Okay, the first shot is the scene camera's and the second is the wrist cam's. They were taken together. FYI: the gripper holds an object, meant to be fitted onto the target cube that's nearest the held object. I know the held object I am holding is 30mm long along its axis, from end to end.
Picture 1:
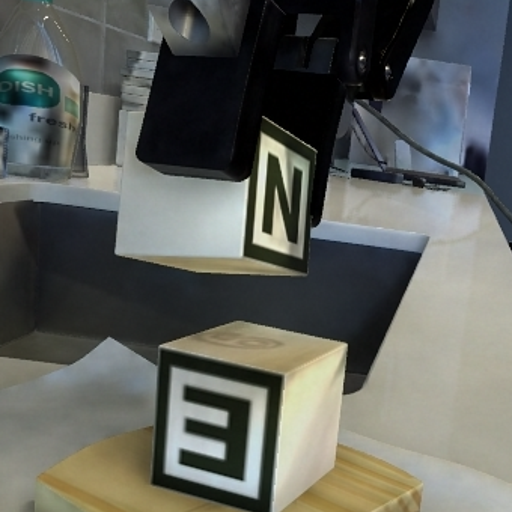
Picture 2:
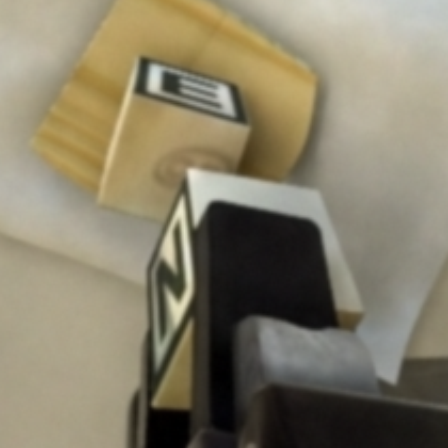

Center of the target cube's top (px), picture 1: x=259, y=343
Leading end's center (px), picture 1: x=217, y=266
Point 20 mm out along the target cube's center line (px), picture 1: x=267, y=252
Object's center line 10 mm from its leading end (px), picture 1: x=221, y=222
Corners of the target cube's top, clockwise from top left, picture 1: x=154, y=344, x=237, y=319, x=350, y=342, x=286, y=373
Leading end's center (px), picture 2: x=231, y=229
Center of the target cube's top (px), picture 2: x=173, y=167
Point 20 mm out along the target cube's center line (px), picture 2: x=174, y=212
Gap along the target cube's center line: 14.2 mm
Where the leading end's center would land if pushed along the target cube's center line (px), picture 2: x=226, y=197
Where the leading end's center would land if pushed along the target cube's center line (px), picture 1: x=212, y=328
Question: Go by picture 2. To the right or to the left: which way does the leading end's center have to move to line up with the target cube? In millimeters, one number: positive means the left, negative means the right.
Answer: 11.6
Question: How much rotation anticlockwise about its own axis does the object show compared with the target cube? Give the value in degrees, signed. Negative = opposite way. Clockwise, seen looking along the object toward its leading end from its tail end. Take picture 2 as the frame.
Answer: 0
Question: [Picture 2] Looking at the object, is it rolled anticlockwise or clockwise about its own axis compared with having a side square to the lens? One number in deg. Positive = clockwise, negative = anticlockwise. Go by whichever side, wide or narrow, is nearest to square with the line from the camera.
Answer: 27
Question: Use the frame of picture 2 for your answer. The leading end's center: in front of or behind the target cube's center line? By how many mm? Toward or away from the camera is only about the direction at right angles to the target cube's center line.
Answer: 8.8 mm behind
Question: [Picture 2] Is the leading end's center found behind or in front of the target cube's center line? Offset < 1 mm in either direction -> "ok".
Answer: Behind
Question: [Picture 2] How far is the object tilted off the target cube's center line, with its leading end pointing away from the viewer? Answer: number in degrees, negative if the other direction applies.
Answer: -16
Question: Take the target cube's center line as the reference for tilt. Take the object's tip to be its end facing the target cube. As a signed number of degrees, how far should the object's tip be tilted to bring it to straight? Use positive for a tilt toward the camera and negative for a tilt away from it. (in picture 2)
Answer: -16°
